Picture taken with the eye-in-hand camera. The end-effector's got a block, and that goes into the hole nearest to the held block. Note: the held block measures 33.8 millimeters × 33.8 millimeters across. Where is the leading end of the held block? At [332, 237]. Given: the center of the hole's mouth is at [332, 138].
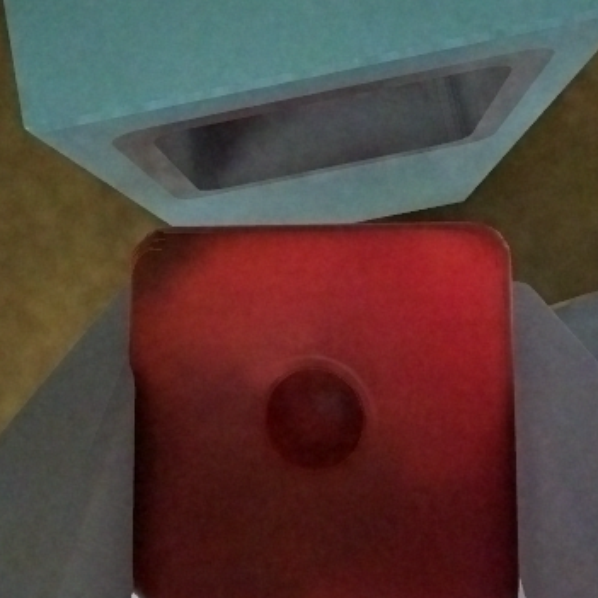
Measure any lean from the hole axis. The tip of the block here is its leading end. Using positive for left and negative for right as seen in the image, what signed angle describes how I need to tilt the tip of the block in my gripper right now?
11.1°
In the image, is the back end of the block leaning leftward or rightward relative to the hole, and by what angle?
Leftward, 11.1°
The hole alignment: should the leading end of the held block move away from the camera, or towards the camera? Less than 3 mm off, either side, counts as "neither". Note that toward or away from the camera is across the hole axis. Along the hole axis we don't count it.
Away
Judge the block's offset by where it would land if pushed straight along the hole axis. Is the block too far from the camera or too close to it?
Too close to the camera, by 4.9 mm.
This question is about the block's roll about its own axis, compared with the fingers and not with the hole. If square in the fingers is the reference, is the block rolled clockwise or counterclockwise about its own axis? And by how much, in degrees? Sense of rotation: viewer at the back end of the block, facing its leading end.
7.0° counterclockwise
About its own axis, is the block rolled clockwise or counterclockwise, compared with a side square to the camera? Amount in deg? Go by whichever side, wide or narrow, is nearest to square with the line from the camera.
6.2° counterclockwise
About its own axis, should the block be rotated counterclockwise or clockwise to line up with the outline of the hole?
Clockwise
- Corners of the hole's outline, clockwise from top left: [147, 137], [518, 61], [468, 138], [201, 193]
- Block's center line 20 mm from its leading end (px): [333, 435]
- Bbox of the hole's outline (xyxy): [147, 61, 518, 193]
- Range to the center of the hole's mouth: 10.6 cm
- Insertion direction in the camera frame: [-0.19, -0.97, 0.13]
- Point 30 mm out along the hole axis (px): [389, 412]
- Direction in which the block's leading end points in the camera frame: [0.00, -0.99, 0.11]
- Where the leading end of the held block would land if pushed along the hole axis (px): [311, 133]
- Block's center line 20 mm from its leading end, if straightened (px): [371, 432]
